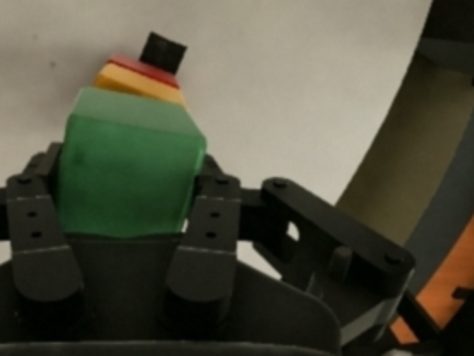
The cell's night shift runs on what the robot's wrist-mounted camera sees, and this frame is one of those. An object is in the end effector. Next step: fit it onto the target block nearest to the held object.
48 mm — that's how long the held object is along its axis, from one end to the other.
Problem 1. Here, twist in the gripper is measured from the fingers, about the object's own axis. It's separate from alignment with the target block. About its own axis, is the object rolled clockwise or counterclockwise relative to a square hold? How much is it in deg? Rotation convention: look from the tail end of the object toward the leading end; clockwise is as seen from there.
11 degrees clockwise
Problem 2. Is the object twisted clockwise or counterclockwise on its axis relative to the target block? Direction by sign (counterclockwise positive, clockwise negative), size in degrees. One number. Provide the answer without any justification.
10
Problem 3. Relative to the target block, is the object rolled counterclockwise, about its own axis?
Yes
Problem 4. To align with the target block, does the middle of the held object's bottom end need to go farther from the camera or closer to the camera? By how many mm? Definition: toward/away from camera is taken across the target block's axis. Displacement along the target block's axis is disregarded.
0.6 mm closer
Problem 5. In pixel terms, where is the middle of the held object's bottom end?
(123, 143)
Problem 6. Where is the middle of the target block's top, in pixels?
(126, 136)
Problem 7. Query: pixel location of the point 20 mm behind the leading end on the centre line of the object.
(124, 160)
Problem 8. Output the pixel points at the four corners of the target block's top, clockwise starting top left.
(97, 74), (189, 110), (152, 192), (65, 159)
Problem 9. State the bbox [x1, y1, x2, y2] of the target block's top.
[65, 74, 189, 192]
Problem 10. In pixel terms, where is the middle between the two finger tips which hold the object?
(122, 167)
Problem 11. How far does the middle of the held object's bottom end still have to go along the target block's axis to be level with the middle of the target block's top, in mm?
Hard to tell from this far: roughly 2 to 20 mm. A closer look would help.
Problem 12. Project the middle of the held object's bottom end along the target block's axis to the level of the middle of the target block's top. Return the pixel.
(124, 137)
